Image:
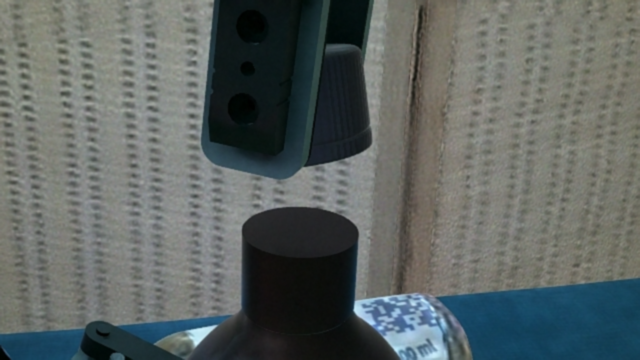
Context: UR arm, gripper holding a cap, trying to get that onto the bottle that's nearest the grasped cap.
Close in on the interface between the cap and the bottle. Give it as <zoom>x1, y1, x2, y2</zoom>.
<zoom>170, 80, 430, 340</zoom>
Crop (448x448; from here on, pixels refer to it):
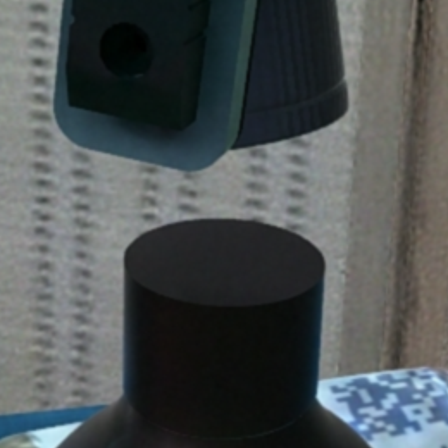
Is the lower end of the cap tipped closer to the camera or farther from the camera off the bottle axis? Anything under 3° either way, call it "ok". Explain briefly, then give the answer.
Lower end at (226, 124)
10 mm back along its center line: (217, 50)
If it were straight, that would be at (230, 53)
The difference has a component of 3.3 px farther from the camera
At about 2.38 px/mm, that's 3.3 / 2.38 = 1.4 mm
Its top leans asin(1.4 / 10) = 8° that way, so its lower end points closer to the camera
Answer: closer
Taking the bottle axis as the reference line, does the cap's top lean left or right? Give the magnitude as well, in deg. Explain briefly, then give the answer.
Lower end at (226, 124)
10 mm back along its center line: (217, 50)
If it were straight, that would be at (230, 53)
The difference has a component of 12.5 px left
At about 7.66 px/mm, that's 12.5 / 7.66 = 1.6 mm
Its top leans asin(1.6 / 10) = 9° that way, so its lower end points right
Answer: 9° left
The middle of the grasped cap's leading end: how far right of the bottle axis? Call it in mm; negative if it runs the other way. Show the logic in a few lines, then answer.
Lower end at (226, 124), bottle at (224, 258)
Gap along the axis ≈ 19.8 mm
Pushed straight on, it lands at (219, 258)
Its miss has a component of 5.0 px left
Scale that way ≈ 7.25 px/mm
Offset = 5.0 / 7.25 = 0.7 mm
Answer: -0.7
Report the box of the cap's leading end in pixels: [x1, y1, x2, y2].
[103, 96, 349, 157]
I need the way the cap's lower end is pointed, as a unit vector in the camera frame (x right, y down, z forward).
[0.11, 0.96, 0.25]
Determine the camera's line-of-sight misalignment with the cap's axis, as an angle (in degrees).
77
